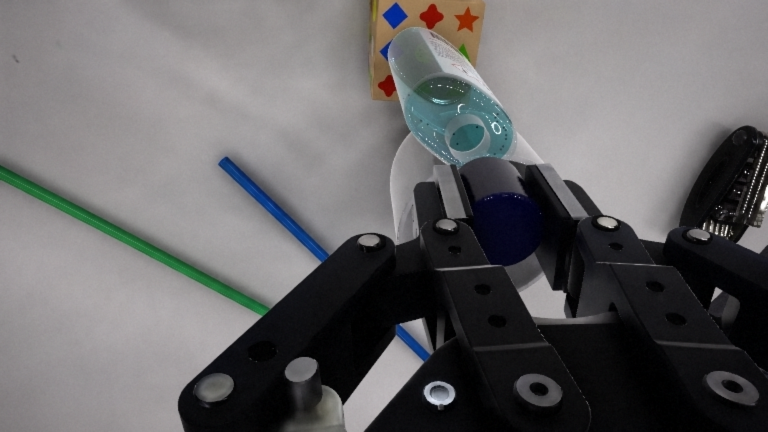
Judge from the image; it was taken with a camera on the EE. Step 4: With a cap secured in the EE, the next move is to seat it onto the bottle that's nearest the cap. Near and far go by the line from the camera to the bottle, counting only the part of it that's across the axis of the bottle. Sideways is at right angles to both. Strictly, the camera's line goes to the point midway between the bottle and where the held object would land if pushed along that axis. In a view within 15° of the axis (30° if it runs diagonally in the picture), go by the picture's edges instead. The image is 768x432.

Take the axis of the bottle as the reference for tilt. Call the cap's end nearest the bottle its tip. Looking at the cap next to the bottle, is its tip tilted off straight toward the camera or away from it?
Its tip is tilted off away from the camera.

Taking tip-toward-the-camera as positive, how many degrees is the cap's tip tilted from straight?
-3 degrees

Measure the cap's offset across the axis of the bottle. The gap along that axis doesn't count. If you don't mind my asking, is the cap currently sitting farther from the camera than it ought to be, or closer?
farther

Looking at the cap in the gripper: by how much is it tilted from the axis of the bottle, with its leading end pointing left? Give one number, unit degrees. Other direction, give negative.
-2

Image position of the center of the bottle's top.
(465, 133)

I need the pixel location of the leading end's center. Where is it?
(484, 190)

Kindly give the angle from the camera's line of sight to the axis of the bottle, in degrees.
26

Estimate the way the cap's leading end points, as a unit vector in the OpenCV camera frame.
[-0.02, -0.49, 0.87]

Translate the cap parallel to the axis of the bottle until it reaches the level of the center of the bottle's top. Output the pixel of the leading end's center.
(461, 143)

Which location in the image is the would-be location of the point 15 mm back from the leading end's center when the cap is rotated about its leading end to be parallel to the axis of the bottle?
(496, 214)

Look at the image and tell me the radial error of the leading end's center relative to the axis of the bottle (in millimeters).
4.4
